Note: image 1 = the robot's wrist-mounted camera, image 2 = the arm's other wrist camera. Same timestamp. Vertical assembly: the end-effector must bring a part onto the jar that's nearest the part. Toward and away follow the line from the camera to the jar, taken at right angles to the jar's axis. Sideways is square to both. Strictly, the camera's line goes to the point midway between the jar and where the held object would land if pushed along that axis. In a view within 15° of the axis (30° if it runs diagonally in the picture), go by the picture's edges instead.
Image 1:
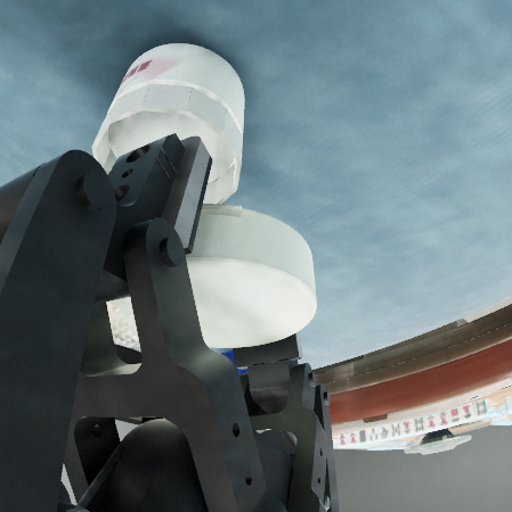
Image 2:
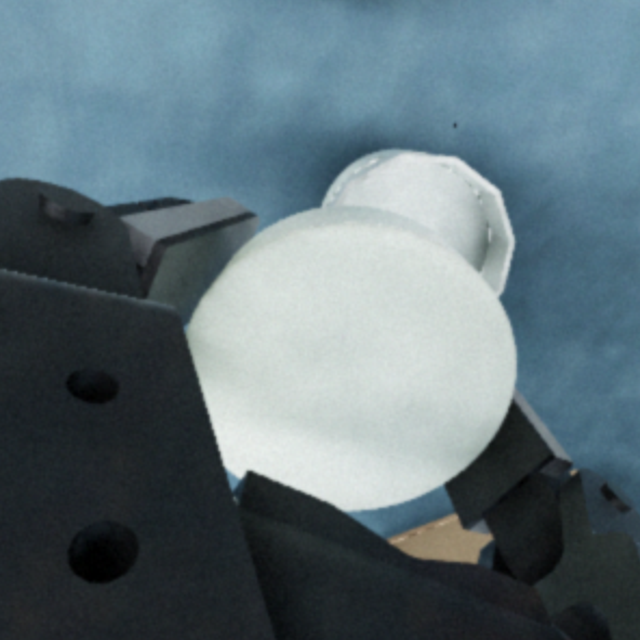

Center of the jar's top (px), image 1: [164, 168]
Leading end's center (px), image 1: [217, 264]
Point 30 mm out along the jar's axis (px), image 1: [148, 241]
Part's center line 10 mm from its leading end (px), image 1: [215, 295]
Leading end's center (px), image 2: [346, 349]
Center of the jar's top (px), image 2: [414, 263]
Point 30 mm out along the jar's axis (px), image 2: [444, 303]
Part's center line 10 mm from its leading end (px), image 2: [348, 376]
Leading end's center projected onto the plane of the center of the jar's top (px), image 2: [340, 292]
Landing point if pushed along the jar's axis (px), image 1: [225, 179]

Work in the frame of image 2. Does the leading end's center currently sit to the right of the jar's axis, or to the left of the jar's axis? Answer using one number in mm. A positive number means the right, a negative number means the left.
-20.8

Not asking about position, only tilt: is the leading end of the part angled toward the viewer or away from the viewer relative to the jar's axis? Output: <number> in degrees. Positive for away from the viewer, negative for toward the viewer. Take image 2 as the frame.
-0.6

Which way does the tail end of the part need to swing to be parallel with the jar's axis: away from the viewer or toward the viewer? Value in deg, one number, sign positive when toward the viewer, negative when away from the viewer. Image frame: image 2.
0.6

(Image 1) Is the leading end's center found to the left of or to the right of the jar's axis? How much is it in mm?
20.8 mm right

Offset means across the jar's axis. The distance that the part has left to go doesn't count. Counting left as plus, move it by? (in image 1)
20.8 mm
